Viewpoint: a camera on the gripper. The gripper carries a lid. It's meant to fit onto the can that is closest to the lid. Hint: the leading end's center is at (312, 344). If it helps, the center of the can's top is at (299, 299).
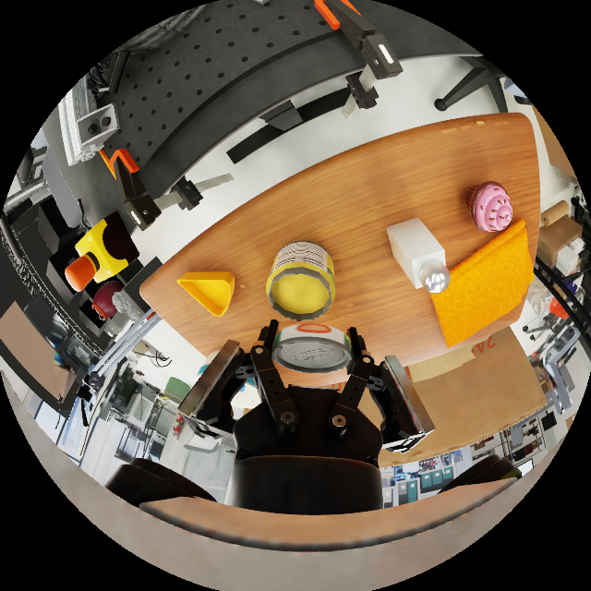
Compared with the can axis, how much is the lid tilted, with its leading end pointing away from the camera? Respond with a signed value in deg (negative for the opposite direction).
-9
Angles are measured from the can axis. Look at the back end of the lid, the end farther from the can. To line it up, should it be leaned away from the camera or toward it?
Toward it
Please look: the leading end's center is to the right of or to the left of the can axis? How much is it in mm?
15 mm right
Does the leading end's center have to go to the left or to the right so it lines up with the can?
left
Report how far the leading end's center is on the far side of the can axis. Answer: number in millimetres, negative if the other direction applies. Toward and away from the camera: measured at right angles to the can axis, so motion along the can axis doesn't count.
21
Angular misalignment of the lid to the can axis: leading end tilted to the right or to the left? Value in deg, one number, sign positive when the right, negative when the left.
0
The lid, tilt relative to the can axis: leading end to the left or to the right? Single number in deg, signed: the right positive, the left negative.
0
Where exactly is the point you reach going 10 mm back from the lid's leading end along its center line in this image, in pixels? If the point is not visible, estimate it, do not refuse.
(312, 355)
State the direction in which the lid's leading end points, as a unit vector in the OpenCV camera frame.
[0.11, -0.75, 0.65]
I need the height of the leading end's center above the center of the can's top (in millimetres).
32
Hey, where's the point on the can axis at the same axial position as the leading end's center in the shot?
(295, 326)
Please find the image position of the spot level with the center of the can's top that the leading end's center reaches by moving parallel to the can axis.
(314, 317)
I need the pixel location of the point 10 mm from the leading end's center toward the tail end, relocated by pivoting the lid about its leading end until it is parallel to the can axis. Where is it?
(312, 354)
